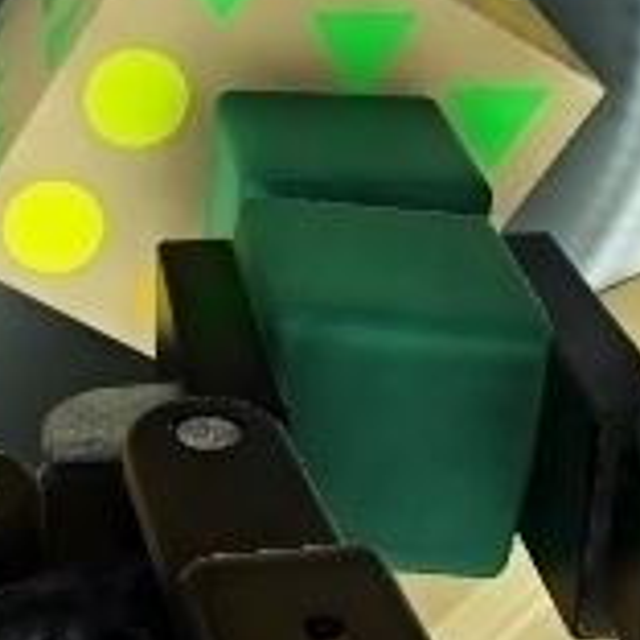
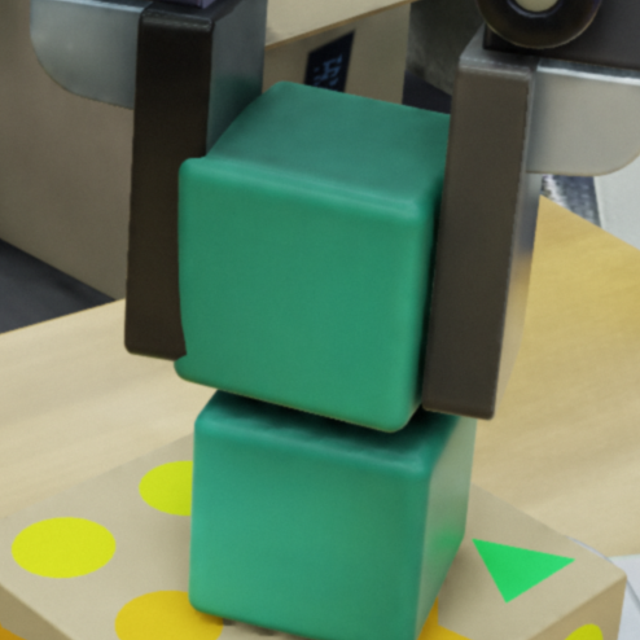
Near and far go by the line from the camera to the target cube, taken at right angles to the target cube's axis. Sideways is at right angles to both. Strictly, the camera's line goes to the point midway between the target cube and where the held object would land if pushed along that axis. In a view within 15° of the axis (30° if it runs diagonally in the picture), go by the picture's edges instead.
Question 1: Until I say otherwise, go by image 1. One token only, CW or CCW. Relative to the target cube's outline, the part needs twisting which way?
CCW
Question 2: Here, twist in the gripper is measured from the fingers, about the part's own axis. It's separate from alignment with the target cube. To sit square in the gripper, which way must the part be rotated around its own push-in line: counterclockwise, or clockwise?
It must be rotated counterclockwise, by 7 degrees.
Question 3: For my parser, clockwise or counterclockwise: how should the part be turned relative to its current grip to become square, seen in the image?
counterclockwise
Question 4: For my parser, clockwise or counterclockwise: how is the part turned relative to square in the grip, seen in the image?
clockwise
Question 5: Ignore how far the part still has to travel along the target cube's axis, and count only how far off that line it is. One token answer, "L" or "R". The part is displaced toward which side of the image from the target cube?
L
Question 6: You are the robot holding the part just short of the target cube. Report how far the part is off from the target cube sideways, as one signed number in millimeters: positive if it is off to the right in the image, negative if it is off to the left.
-2 mm
